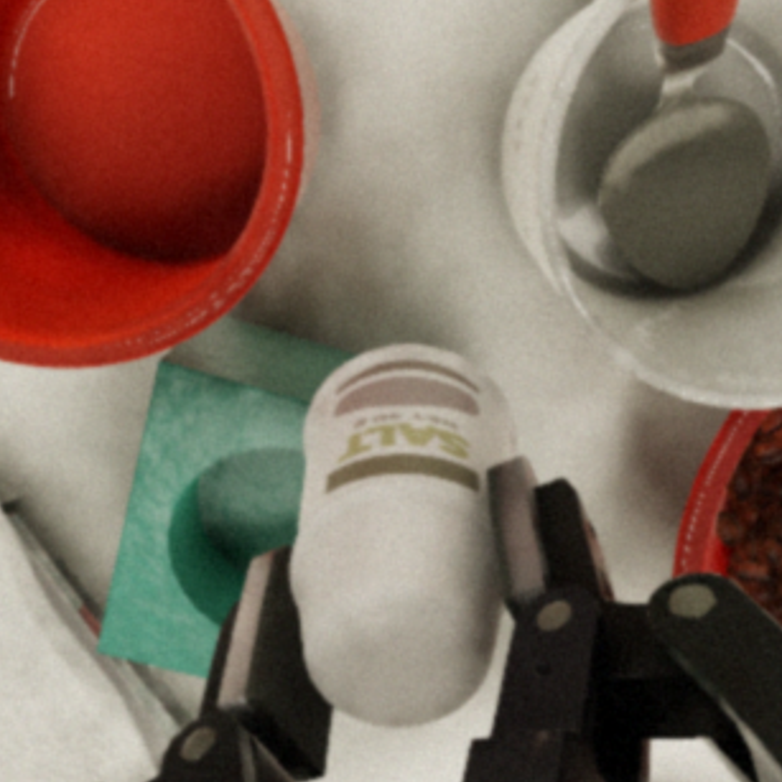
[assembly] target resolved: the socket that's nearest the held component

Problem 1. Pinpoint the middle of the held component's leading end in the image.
[411, 440]

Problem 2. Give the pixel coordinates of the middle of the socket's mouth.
[278, 549]

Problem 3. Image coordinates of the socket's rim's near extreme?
[303, 451]

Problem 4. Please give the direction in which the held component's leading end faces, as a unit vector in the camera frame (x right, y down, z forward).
[-0.06, -0.47, 0.88]

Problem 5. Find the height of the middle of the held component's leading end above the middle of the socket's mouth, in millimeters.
11.4 mm

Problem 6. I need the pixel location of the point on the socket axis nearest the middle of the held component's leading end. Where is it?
[269, 571]

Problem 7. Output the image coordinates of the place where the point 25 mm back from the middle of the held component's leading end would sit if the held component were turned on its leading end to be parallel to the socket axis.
[406, 483]

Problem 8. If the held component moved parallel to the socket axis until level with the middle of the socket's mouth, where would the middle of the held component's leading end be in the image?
[413, 424]

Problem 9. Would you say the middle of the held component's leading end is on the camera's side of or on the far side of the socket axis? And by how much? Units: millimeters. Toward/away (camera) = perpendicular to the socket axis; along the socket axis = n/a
Camera's side, 38.8 mm

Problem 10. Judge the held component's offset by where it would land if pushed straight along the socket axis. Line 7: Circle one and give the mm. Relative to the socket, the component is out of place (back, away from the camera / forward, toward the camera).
Forward, toward the camera, 38.8 mm

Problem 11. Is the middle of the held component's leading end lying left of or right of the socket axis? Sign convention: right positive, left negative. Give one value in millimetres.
22.1

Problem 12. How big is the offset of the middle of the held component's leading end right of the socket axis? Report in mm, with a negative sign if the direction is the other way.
22.1

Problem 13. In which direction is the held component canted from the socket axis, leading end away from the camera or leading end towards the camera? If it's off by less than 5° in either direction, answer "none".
Towards

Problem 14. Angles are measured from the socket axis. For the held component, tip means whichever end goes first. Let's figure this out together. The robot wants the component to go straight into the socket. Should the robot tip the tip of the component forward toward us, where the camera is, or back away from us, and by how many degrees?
Back away from us, 9 degrees.
